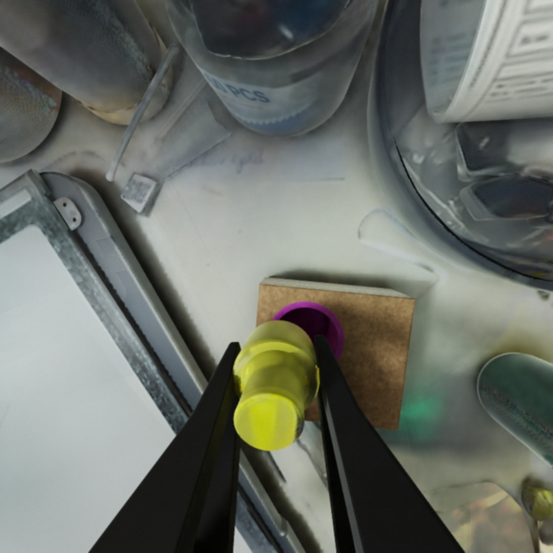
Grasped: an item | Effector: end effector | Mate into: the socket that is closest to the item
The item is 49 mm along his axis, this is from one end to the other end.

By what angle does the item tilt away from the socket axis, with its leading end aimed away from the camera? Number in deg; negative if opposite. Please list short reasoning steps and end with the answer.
If it were straight, the item would be seen about 20° from end-on
It's seen about 19° from end-on
Its rear end leans 20 - 19 = 1° closer to the camera, so its leading end points farther from the camera
So: 1
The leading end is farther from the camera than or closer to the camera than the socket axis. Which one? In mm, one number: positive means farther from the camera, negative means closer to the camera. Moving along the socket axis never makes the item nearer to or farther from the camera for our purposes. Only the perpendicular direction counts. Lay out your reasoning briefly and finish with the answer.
Leading end at [279, 355], socket at [305, 340]
Gap along the axis ≈ 15.3 mm
Pushed straight in, it lands at [280, 343]
Its miss has a component of 2.1 px farther from the camera
Scale that way ≈ 2.18 px/mm
Offset = 2.1 / 2.18 = 1.0 mm
So: 1.0
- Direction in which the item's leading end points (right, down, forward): [0.06, -0.08, 0.99]
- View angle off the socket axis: 17°
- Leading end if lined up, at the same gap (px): [307, 351]
